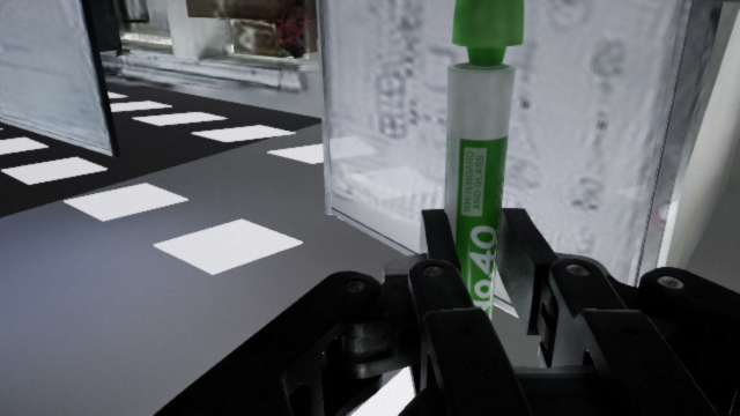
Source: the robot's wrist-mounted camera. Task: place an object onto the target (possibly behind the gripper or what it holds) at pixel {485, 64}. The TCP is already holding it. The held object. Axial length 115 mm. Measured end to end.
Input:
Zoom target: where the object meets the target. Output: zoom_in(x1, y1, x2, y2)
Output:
zoom_in(410, 20, 540, 150)
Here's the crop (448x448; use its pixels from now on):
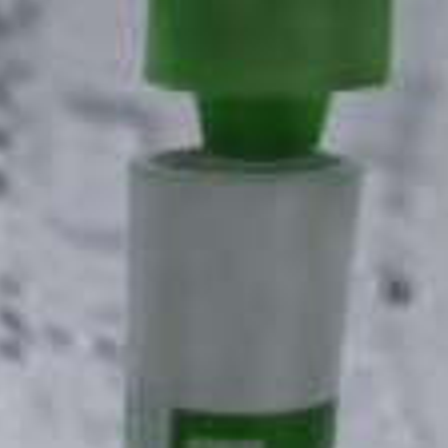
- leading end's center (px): (245, 159)
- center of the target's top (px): (259, 154)
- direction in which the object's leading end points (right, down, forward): [-0.02, -0.92, -0.39]
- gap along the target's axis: 0.0004 m
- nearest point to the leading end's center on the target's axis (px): (259, 159)
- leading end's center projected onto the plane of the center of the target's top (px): (245, 154)
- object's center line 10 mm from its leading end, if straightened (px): (237, 285)
